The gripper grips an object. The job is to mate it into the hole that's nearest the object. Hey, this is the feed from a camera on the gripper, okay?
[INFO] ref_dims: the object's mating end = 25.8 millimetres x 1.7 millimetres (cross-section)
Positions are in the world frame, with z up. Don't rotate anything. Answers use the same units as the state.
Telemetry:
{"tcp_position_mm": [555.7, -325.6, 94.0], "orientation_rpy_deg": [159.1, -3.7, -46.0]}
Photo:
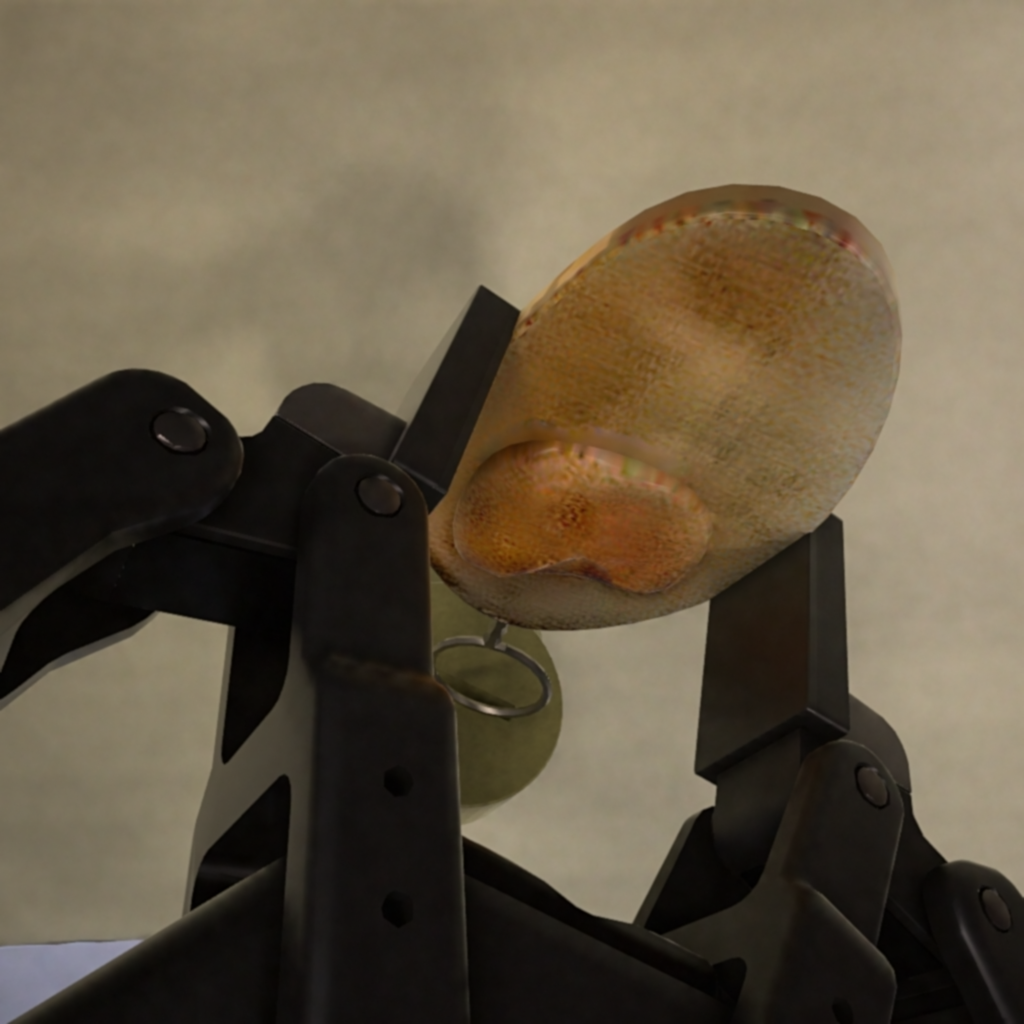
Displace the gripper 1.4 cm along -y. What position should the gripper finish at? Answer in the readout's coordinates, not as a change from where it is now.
[555.7, -339.6, 94.0]
